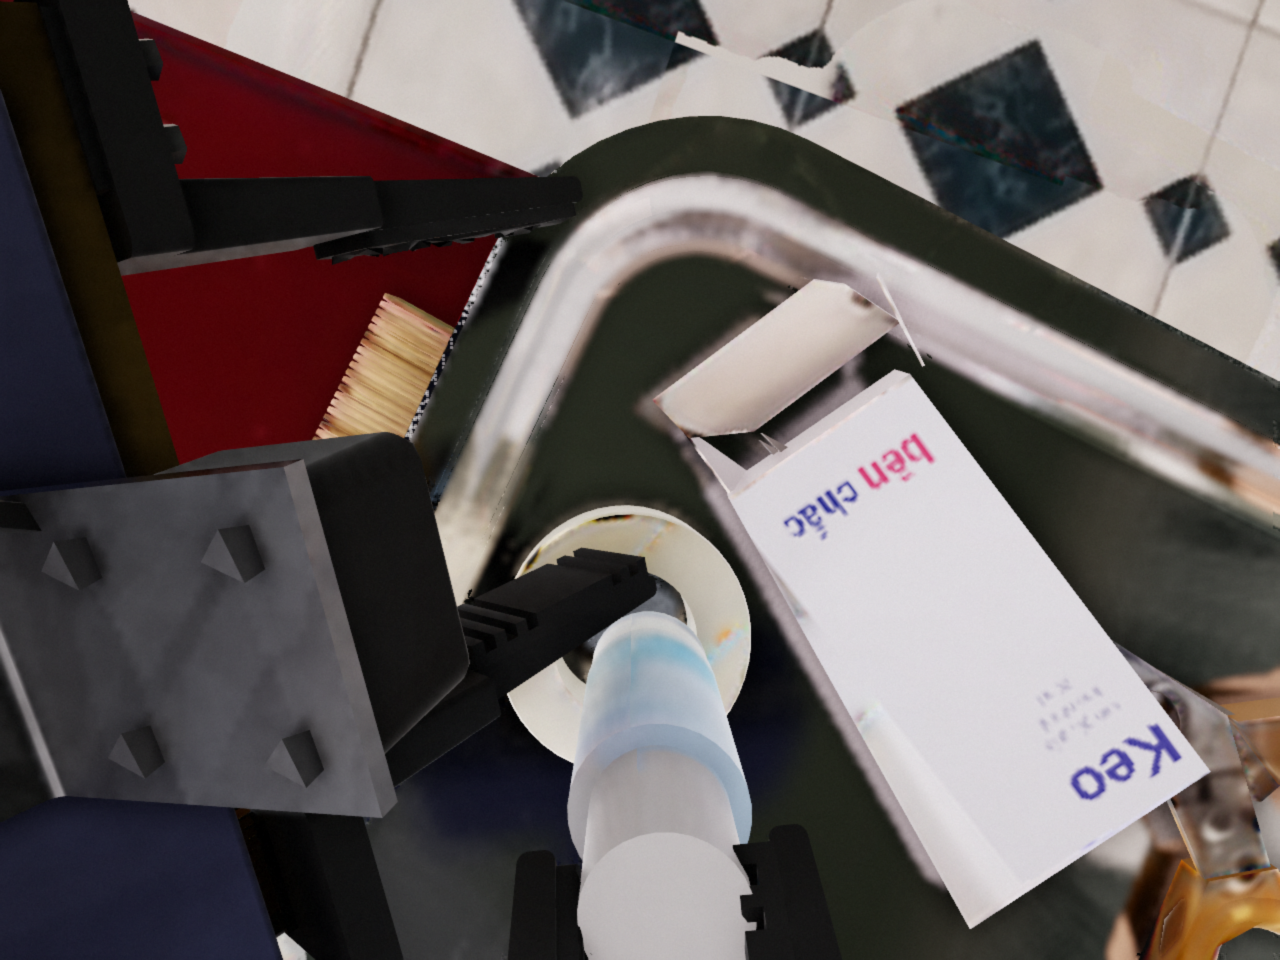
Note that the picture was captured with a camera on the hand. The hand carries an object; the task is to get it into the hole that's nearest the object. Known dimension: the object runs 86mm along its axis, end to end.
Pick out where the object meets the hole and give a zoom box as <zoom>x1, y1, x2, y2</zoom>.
<zoom>370, 510, 790, 930</zoom>
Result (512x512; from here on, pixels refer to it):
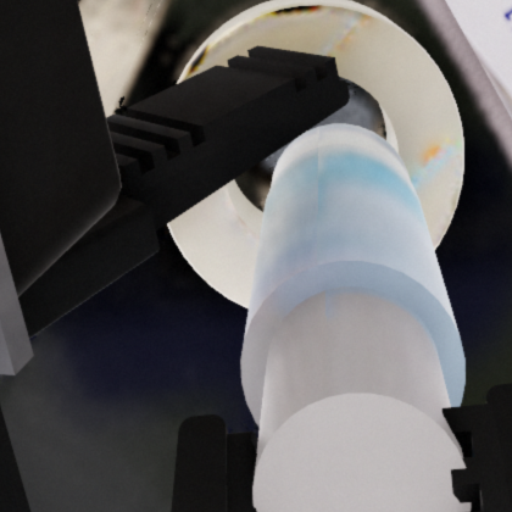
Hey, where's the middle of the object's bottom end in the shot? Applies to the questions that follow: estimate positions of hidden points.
(341, 192)
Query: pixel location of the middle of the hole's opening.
(311, 163)
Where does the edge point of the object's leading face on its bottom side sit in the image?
(341, 262)
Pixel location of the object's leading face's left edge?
(270, 192)
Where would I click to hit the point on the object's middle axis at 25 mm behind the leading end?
(344, 245)
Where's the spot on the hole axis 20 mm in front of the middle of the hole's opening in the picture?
(319, 196)
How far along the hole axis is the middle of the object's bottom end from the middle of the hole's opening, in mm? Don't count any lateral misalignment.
Can't tell exactly when looking along the axis: probably 0 to 16 mm. A side view would help.
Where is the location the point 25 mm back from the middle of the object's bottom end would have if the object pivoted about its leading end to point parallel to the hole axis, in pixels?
(357, 241)
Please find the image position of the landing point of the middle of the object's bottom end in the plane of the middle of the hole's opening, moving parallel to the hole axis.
(339, 188)
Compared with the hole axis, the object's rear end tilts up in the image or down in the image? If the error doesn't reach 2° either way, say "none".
none
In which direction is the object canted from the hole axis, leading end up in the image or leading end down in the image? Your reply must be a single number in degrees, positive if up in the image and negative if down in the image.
1
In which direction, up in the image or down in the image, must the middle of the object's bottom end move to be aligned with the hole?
up
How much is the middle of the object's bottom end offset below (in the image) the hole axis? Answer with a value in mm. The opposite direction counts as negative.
4.0
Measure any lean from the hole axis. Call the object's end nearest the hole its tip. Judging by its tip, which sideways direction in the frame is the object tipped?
Right
